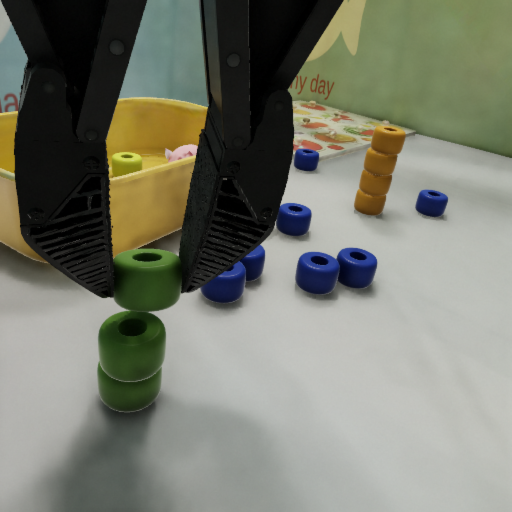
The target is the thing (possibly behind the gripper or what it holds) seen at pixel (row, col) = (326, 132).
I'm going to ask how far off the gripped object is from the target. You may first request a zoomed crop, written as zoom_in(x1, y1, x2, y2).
zoom_in(40, 230, 210, 400)
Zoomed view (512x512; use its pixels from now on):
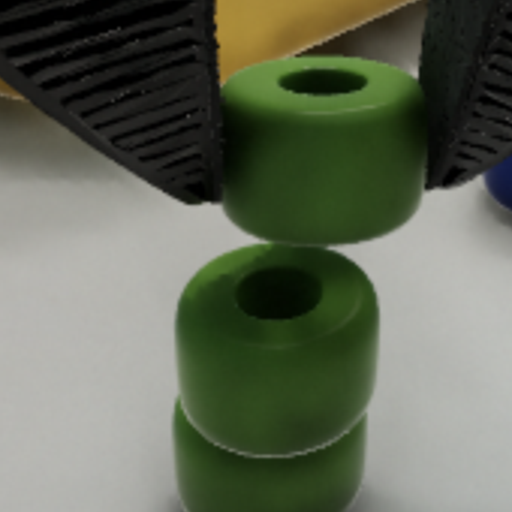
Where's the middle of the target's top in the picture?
x=278, y=291
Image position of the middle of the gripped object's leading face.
x=322, y=212
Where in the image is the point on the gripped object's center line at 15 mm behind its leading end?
x=322, y=109
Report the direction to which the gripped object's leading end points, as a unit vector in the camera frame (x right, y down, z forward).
[-0.07, 0.95, 0.30]
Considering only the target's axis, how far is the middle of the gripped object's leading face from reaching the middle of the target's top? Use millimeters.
10.6 mm
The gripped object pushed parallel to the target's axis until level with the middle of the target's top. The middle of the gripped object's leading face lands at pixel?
x=322, y=273
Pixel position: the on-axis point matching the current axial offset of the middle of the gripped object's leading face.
x=278, y=229
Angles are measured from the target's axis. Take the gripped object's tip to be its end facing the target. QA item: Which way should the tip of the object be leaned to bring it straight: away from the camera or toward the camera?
The tip should be leaned 12° away from the camera.
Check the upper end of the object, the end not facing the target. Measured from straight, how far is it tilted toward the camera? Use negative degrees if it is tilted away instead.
-12°
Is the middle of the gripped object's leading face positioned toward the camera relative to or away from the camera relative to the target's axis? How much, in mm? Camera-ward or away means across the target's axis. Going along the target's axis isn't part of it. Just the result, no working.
away, 3.9 mm
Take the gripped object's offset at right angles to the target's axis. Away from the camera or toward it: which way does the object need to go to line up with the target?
toward
